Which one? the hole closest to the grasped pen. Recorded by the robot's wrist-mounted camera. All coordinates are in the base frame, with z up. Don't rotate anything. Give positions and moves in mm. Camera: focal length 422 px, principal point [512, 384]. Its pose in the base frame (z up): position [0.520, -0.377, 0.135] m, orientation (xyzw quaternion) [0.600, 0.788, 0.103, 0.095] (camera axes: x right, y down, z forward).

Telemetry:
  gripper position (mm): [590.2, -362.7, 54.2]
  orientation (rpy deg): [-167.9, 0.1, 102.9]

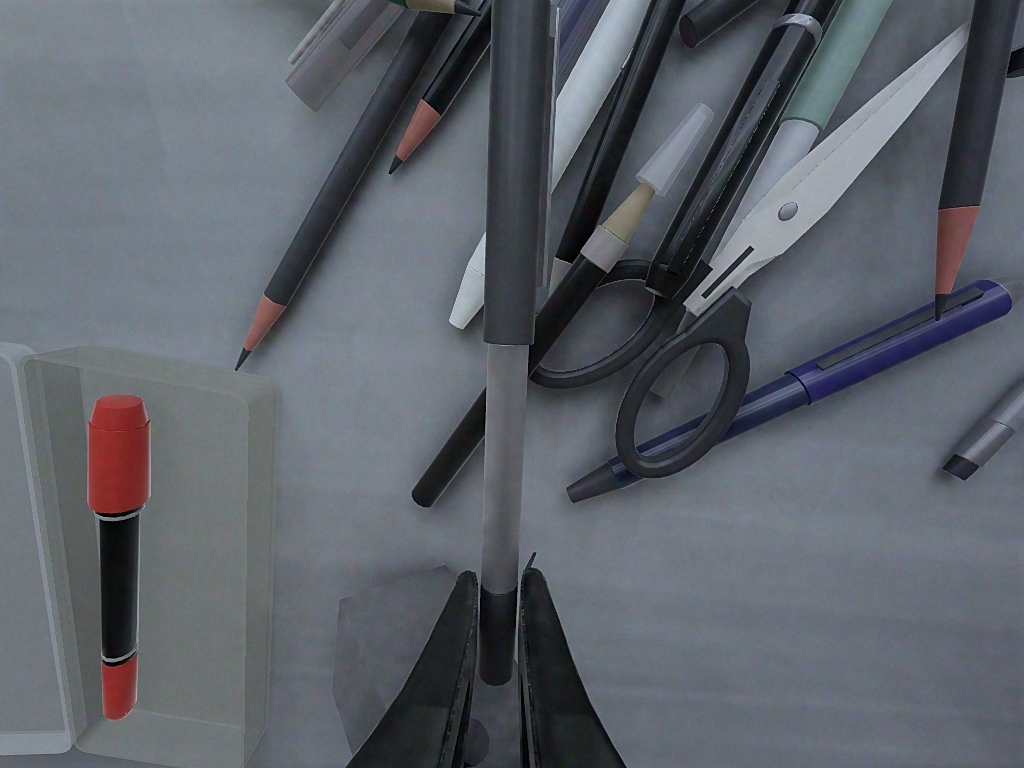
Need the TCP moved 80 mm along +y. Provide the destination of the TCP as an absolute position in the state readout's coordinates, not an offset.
[590.2, -282.7, 54.2]
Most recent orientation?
[-167.9, 0.1, 102.9]
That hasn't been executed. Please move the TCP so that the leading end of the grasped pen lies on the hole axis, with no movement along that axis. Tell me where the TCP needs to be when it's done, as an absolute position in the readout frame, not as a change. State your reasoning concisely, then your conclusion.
Now at [590.2, -362.7, 54.2]
Move by [0.3, -3.6, 2.3]
x: 590.2 + 0.3 = 590.5
y: -362.7 - 3.6 = -366.3
z: 54.2 + 2.3 = 56.5
=> [590.5, -366.3, 56.5]
